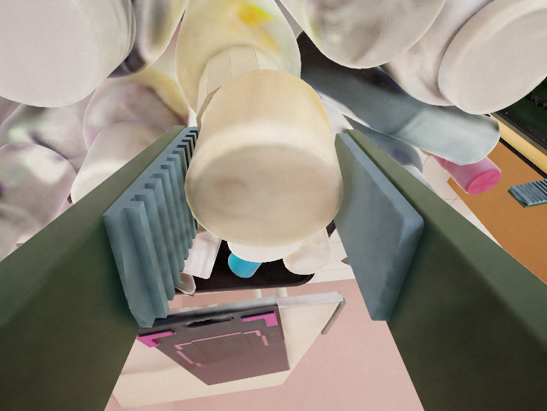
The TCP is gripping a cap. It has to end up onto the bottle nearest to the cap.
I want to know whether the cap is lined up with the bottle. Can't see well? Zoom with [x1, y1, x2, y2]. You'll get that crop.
[170, 10, 390, 230]
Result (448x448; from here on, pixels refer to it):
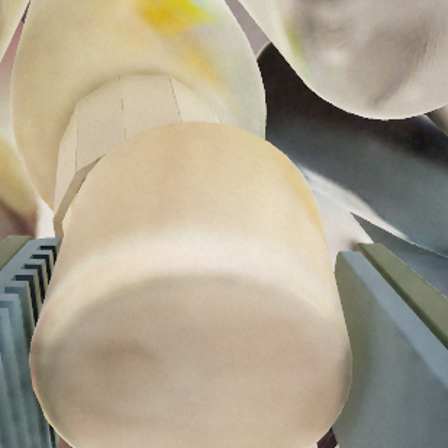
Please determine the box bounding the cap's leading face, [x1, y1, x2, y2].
[70, 119, 322, 345]
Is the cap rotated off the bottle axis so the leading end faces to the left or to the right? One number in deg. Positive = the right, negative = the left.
7.2
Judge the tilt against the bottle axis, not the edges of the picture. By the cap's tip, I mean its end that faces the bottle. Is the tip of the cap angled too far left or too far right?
Too far right
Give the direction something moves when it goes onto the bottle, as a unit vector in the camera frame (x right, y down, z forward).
[-0.14, -0.73, 0.67]
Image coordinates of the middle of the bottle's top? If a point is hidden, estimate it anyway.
(158, 243)
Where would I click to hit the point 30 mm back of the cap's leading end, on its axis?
(196, 384)
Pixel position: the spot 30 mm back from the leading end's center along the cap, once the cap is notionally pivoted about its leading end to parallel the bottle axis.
(227, 384)
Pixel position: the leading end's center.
(197, 250)
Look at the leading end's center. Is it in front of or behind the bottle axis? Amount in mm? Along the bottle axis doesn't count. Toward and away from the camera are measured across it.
In front, 0.7 mm
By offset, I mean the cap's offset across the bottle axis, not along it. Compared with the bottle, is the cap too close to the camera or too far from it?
Too close
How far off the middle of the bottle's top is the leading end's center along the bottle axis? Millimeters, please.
5.4 mm
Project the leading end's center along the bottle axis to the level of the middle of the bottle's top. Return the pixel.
(192, 232)
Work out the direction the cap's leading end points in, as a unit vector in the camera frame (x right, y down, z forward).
[-0.01, -0.72, 0.69]
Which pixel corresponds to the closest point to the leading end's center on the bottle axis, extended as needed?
(160, 261)
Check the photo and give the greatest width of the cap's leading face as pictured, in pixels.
252 px
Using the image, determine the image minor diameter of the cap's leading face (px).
224 px
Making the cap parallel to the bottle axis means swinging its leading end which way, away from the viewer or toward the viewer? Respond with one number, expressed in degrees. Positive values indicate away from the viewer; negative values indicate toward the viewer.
-1.5
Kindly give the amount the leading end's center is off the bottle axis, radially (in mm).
6.0 mm
